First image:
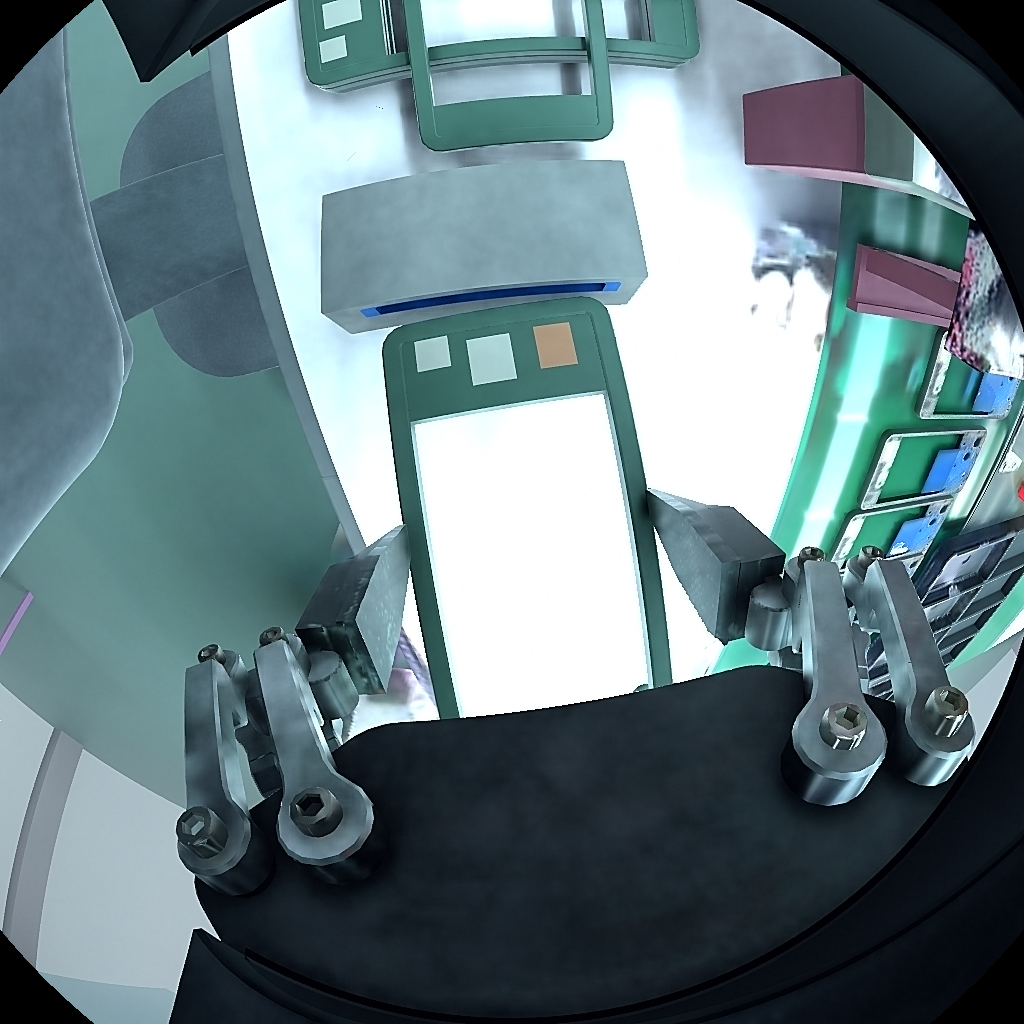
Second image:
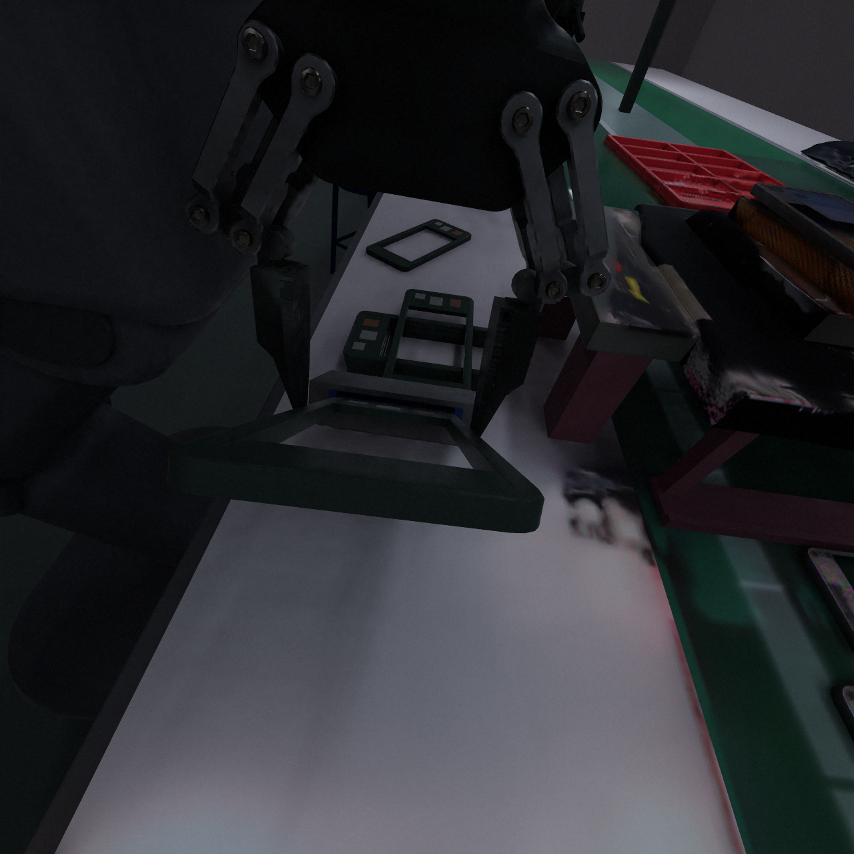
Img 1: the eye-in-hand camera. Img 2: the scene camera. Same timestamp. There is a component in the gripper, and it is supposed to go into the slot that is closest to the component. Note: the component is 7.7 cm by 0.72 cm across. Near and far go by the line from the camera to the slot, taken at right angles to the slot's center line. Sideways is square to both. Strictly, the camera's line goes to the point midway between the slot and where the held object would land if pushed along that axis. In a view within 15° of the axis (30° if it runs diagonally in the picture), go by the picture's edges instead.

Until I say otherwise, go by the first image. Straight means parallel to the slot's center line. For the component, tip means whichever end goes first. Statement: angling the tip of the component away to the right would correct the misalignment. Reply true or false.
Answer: true
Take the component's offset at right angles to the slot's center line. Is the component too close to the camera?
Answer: No.
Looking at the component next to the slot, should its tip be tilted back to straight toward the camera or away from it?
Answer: Its tip should be tilted back toward the camera.
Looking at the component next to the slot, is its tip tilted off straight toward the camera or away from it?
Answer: Its tip is tilted off away from the camera.
